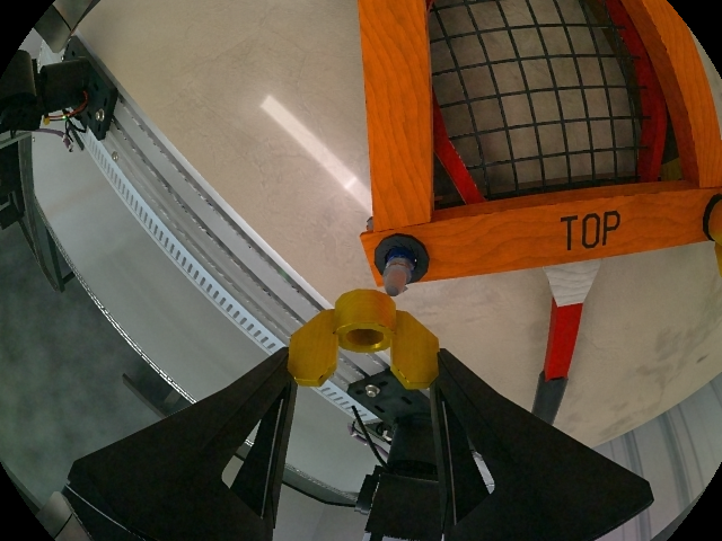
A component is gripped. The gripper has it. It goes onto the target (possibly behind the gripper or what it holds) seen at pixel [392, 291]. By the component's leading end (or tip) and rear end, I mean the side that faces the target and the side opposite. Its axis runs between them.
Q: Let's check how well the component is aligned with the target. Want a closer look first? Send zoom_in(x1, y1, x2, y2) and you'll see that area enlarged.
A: zoom_in(300, 230, 440, 370)
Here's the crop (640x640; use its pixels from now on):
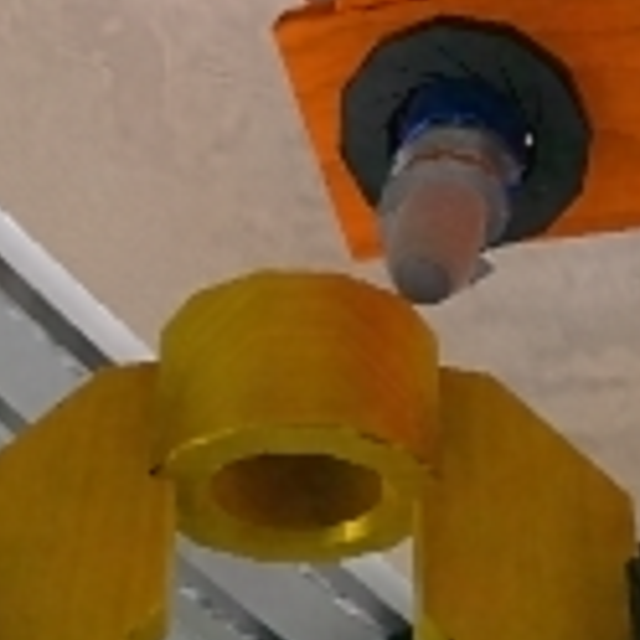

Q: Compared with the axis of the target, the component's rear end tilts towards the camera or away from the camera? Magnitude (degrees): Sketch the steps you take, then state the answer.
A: If it were straight, the component would be seen about 42° from end-on
It's seen about 55° from end-on
Its rear end leans 55 - 42 = 13° away from the camera, so its leading end points towards the camera
Answer: 13 deg away

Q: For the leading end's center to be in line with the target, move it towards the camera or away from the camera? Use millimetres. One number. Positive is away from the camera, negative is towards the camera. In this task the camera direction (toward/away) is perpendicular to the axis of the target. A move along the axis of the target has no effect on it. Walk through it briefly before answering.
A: Leading end at x=298, y=350, target at x=422, y=283
Gap along the axis ≈ 10.5 mm
Pushed straight on, it lands at x=329, y=275
Its miss has a component of 24.2 px away from the camera
Scale that way ≈ 9.13 px/mm
Offset = 24.2 / 9.13 = 2.7 mm
Answer: -2.7

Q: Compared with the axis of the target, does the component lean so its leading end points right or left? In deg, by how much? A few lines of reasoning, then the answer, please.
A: Leading end at x=298, y=350
20 mm back along its center line: x=293, y=574
If it were straight, that would be at x=226, y=525
The difference has a component of 79.4 px right
At about 14.07 px/mm, that's 79.4 / 14.07 = 5.6 mm
Its rear end leans asin(5.6 / 20) = 16° that way, so its leading end points left
Answer: 16 deg left

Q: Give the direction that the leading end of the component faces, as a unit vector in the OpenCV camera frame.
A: [0.03, -0.74, 0.67]

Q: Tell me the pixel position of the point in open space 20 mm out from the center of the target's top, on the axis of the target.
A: x=374, y=439
